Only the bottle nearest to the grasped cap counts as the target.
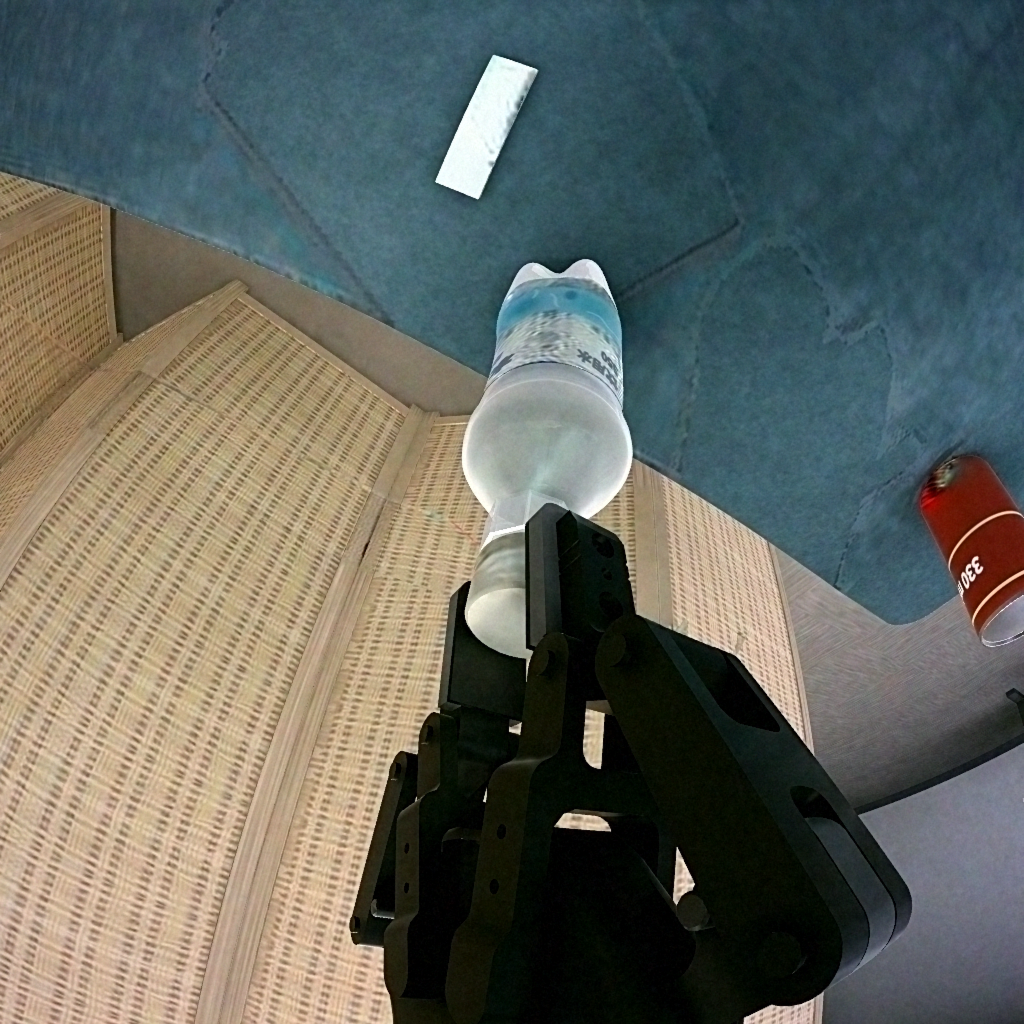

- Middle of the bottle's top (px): [526, 558]
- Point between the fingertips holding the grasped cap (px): [526, 582]
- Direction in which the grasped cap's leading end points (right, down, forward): [0.14, -0.65, 0.75]
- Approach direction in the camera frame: [0.12, -0.71, 0.70]
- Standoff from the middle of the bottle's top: 5 mm
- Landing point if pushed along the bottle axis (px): [535, 561]
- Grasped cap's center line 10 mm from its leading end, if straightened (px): [529, 606]
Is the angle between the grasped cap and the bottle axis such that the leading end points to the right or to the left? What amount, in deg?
2 degrees right
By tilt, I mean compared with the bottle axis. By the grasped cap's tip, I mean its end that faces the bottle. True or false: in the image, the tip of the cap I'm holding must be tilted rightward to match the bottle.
False
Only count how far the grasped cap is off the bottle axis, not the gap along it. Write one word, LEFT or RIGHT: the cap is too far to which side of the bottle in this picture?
RIGHT
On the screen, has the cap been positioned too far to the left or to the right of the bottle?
It has been positioned too far to the right.
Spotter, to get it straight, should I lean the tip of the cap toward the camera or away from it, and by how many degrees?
Toward the camera, 4°
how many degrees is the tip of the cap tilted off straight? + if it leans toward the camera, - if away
-4°
